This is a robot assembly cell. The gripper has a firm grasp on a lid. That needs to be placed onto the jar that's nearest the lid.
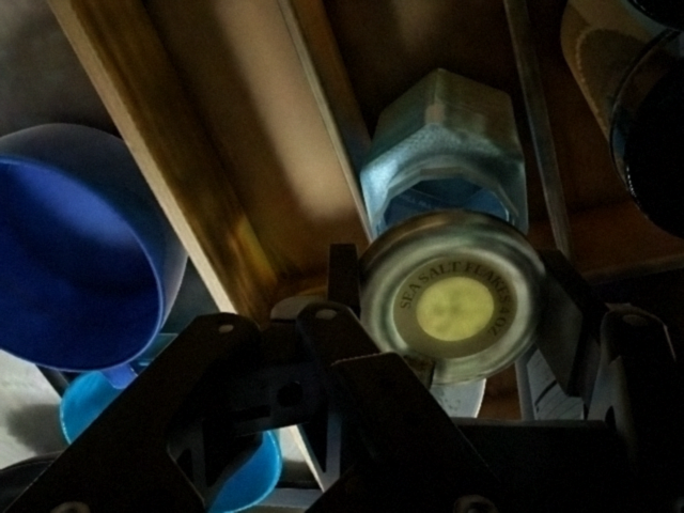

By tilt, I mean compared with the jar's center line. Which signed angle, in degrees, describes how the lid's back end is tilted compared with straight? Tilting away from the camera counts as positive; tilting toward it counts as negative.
-3.1°
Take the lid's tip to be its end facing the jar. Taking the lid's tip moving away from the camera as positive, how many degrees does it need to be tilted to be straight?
-3.1°
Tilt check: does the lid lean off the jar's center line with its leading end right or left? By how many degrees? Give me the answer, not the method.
left, 9.6 degrees
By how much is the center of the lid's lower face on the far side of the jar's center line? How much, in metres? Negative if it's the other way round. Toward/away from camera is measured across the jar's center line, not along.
0.000
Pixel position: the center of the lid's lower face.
(445, 296)
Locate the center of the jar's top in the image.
(444, 239)
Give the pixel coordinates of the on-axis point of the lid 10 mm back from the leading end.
(452, 319)
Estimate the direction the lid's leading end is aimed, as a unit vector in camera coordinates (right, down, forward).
[-0.02, -0.50, 0.87]
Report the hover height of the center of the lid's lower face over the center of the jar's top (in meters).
0.027 m
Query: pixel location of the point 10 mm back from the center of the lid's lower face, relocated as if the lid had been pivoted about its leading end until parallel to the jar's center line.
(445, 321)
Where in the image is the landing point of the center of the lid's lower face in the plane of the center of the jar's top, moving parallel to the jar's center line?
(446, 239)
